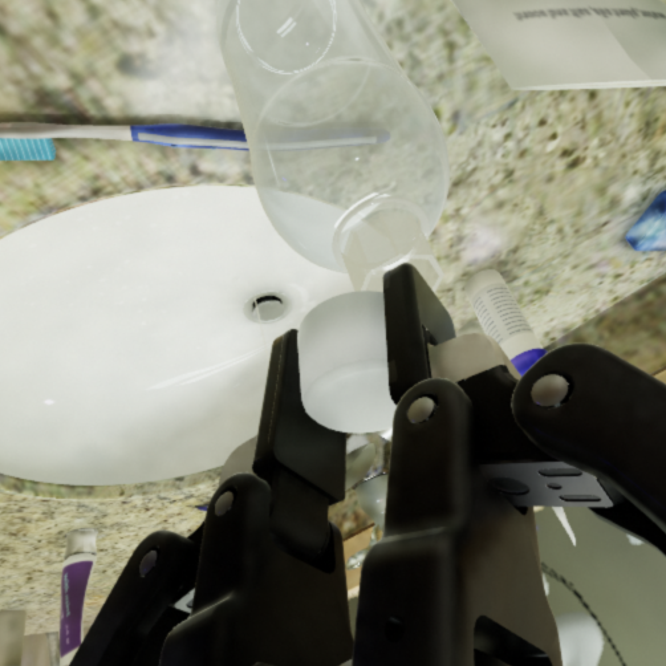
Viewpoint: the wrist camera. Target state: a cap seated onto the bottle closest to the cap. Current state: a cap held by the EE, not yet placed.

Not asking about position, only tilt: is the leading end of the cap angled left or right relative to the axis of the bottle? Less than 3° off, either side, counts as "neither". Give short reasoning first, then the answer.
Leading end at x=359, y=334
10 mm back along its center line: x=364, y=368
If it were straight, that would be at x=371, y=369
The difference has a component of 5.7 px left
At about 4.47 px/mm, that's 5.7 / 4.47 = 1.3 mm
Its tail end leans asin(1.3 / 10) = 7° that way, so its leading end points right
Answer: right

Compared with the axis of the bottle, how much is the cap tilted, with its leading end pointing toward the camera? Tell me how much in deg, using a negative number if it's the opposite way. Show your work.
Leading end at x=359, y=334
10 mm back along its center line: x=364, y=368
If it were straight, that would be at x=371, y=369
The difference has a component of 2.5 px toward the camera
At about 2.35 px/mm, that's 2.5 / 2.35 = 1.1 mm
Its tail end leans asin(1.1 / 10) = 6° that way, so its leading end points away from the camera
Answer: -6

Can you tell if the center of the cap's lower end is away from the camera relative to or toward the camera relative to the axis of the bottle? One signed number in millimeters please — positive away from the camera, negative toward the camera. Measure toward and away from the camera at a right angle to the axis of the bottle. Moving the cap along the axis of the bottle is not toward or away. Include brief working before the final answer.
Leading end at x=359, y=334, bottle at x=401, y=287
Gap along the axis ≈ 14.3 mm
Pushed straight on, it lands at x=345, y=290
Its miss has a component of 16.7 px toward the camera
Scale that way ≈ 2.53 px/mm
Offset = 16.7 / 2.53 = 6.6 mm
Answer: -6.6
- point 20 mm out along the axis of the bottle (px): x=426, y=347
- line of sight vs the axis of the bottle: 51°
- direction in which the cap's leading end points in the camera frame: [-0.14, -0.78, 0.61]
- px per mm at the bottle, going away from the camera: 2.4
